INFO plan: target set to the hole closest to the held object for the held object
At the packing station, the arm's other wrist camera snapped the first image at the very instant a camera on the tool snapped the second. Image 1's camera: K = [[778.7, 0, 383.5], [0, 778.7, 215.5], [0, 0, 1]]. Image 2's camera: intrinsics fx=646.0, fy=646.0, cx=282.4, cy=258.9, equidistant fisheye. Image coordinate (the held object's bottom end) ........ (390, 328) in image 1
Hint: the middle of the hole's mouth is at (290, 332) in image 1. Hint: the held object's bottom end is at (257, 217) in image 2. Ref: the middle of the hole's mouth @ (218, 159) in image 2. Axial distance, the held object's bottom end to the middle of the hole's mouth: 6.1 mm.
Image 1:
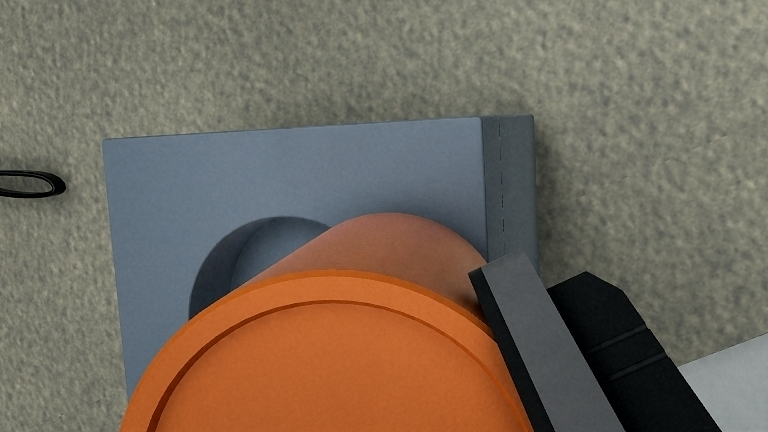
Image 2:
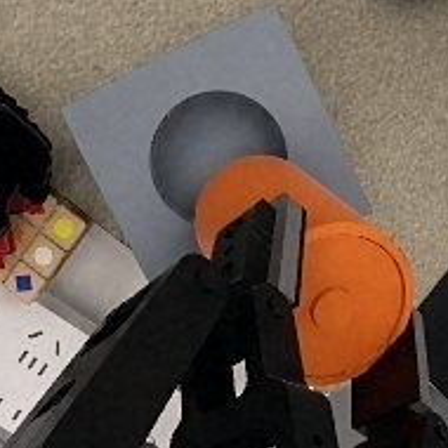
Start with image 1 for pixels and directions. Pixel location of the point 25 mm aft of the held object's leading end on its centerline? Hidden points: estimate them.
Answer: (380, 360)
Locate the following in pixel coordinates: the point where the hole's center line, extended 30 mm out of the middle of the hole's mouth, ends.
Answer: (222, 374)
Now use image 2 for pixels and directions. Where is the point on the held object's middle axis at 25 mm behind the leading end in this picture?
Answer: (276, 239)
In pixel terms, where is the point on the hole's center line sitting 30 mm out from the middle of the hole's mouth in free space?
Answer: (223, 161)
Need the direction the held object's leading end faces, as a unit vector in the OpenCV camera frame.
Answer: [-0.28, -0.36, 0.89]
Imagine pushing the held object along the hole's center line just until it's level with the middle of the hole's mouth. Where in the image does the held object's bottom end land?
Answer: (256, 216)
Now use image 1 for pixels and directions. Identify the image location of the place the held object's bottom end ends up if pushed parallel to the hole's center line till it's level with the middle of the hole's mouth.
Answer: (398, 321)
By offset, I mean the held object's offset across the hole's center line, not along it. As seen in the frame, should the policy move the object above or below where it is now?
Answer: Below
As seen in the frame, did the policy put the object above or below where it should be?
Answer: Above
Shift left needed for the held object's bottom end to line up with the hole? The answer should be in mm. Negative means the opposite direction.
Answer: 25.6
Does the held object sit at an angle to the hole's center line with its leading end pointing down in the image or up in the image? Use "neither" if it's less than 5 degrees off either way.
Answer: neither
